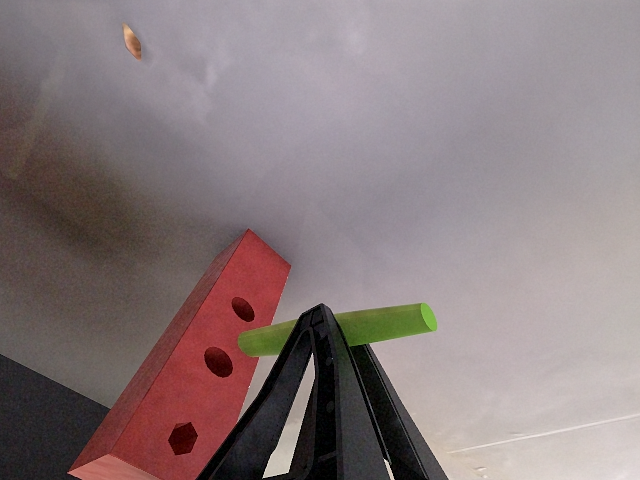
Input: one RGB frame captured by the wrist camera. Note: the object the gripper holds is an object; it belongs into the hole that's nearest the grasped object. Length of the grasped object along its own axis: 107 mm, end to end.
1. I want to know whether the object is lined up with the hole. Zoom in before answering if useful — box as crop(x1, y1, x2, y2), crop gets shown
crop(150, 270, 290, 410)
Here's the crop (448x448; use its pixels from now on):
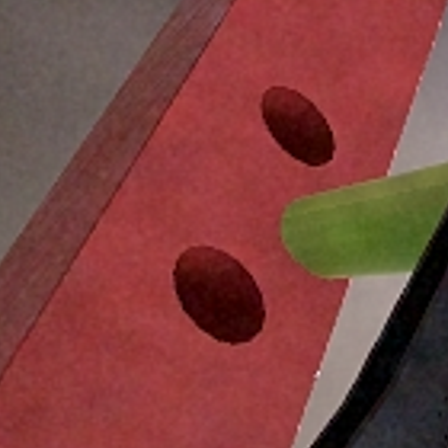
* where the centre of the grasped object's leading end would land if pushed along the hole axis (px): (219, 290)
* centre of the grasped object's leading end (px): (307, 239)
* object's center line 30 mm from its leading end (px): (417, 222)
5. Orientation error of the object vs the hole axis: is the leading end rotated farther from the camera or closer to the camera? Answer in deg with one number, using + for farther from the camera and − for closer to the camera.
10
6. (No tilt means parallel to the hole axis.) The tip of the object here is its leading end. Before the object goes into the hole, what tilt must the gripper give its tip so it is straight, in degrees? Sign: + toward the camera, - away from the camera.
+10°
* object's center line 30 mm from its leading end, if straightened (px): (424, 172)
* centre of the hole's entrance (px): (220, 294)
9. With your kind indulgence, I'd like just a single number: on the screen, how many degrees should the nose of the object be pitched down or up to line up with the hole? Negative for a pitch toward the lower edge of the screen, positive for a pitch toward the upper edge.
-11°
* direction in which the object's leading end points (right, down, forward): [-0.70, 0.30, 0.65]
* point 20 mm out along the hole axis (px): (286, 256)
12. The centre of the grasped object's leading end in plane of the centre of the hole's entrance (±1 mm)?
no
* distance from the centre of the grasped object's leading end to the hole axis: 0.7 mm
